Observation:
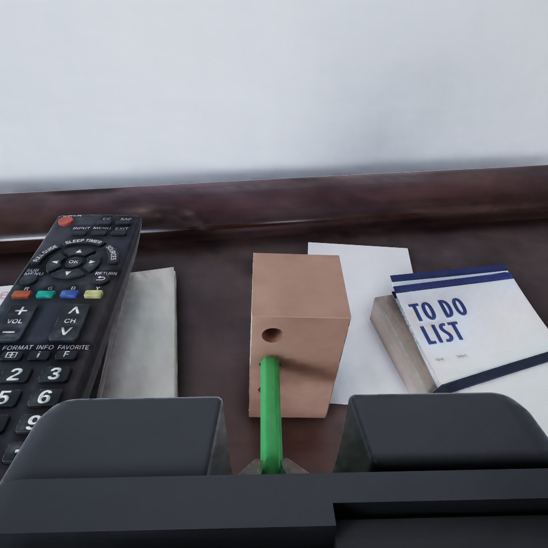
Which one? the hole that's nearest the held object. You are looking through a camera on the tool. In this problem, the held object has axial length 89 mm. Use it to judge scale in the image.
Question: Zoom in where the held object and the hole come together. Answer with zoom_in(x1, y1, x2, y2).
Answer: zoom_in(220, 320, 330, 430)
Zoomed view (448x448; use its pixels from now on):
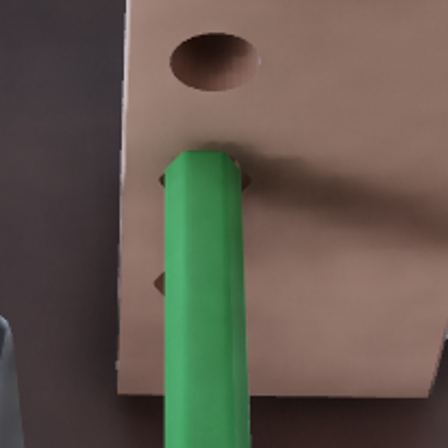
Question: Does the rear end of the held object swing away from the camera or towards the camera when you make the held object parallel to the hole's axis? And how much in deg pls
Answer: Towards, 1°
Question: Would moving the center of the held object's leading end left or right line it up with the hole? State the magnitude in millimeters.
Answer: Right, 0.2 mm
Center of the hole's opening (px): [205, 180]
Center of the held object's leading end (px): [202, 168]
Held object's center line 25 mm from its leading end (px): [206, 393]
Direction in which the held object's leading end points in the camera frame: [-0.02, -0.69, 0.72]
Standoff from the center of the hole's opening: 1.0 mm
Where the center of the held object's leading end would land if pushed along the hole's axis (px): [202, 160]
